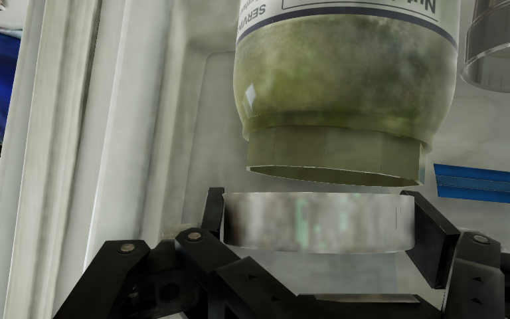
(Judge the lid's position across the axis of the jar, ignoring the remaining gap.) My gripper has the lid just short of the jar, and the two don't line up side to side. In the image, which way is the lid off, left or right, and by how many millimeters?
Left, 5.7 mm
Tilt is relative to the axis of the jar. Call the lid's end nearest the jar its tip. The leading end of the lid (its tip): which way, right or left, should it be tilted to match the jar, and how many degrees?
Right, 5°
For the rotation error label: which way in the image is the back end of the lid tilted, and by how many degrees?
Right, 5°
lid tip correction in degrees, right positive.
5
